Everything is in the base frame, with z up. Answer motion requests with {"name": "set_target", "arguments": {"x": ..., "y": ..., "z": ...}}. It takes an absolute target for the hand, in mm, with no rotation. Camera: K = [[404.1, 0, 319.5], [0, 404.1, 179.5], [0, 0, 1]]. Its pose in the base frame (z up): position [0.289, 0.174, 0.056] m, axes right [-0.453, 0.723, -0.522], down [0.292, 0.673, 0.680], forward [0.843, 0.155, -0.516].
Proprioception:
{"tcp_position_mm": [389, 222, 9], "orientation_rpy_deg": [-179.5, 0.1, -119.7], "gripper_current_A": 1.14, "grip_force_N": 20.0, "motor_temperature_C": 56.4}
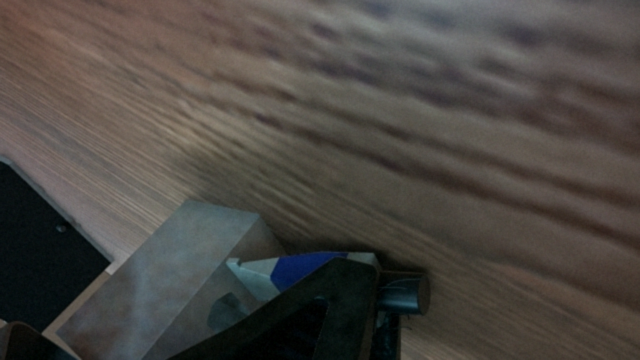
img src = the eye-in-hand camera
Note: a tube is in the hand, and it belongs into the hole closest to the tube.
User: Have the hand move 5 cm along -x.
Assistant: {"name": "set_target", "arguments": {"x": 339, "y": 222, "z": 9}}
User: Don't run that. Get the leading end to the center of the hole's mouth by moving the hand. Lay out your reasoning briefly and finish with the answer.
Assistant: Now at [389, 222, 9]
Move by [7, 7, 12]
x: 389 + 7 = 396
y: 222 + 7 = 229
z: 9 + 12 = 21
Answer: {"name": "set_target", "arguments": {"x": 396, "y": 229, "z": 21}}
